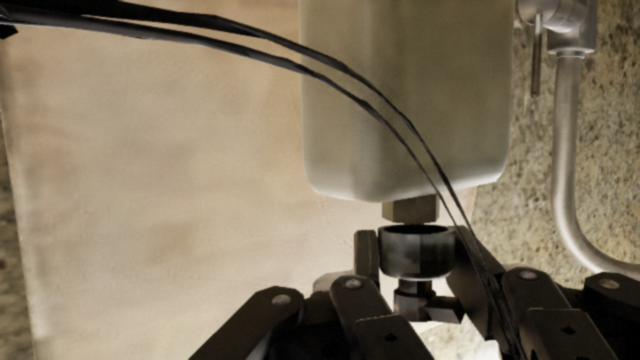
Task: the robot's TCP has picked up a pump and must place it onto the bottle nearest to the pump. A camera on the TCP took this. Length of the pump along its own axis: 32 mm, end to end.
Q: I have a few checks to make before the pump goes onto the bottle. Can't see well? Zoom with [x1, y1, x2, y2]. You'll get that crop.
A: [320, 170, 500, 350]
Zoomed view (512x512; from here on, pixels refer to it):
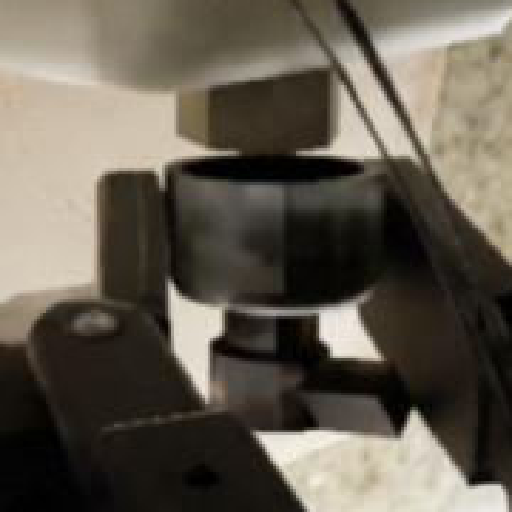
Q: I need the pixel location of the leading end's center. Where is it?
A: (271, 163)
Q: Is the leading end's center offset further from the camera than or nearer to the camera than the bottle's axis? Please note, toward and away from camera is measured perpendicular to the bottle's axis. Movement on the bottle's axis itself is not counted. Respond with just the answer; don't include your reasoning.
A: nearer
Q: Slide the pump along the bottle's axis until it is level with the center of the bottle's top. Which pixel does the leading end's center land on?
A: (272, 146)
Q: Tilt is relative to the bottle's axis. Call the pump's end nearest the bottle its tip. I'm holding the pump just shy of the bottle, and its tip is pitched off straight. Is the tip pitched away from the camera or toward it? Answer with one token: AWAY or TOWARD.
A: AWAY
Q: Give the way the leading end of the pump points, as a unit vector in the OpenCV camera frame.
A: [0.00, -1.00, -0.08]
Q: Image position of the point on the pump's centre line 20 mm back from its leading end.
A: (269, 329)
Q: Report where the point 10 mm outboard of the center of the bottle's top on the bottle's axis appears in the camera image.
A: (255, 213)
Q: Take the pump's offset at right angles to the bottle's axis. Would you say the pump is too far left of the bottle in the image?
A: No
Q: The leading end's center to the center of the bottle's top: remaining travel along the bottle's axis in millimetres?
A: 2 mm
